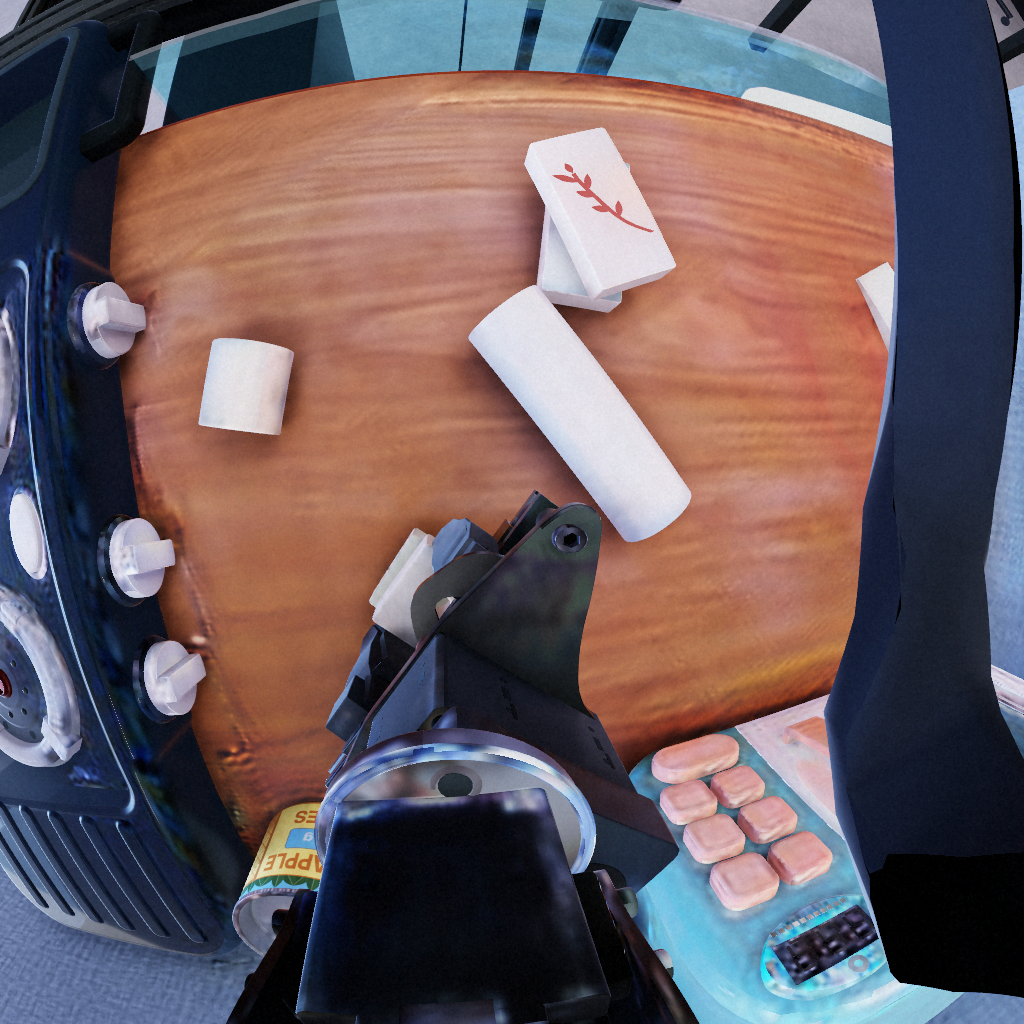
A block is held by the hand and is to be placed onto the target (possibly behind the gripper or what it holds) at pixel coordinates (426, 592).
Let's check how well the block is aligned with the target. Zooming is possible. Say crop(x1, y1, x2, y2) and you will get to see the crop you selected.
crop(320, 490, 530, 700)
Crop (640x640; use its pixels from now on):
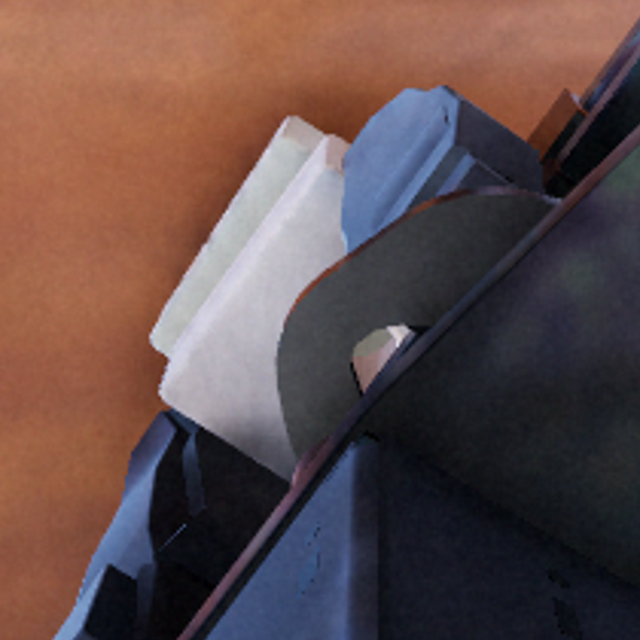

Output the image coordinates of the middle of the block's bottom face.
[357, 315]

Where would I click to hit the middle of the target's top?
[323, 311]

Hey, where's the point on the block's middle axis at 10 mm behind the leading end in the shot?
[356, 346]

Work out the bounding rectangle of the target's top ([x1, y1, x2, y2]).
[143, 129, 507, 482]

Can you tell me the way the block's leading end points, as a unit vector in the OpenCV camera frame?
[-0.13, -0.18, 0.98]

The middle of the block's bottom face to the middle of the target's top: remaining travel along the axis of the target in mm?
2 mm

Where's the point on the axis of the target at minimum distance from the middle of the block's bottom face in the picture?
[322, 316]

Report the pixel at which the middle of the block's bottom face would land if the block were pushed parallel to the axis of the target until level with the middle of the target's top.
[357, 310]

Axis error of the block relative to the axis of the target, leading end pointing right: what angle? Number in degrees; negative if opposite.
-2

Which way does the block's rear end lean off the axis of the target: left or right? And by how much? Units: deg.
Right, 2°

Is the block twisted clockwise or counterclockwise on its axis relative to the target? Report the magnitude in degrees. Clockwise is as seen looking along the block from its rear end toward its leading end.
Clockwise, 2°

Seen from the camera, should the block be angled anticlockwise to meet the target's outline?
Yes

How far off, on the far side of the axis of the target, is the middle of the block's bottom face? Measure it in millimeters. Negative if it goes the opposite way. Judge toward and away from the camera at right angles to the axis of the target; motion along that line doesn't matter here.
-1

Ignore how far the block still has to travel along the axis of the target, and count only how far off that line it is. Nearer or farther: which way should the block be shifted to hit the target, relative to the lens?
Farther

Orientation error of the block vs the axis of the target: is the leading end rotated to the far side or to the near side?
Near side
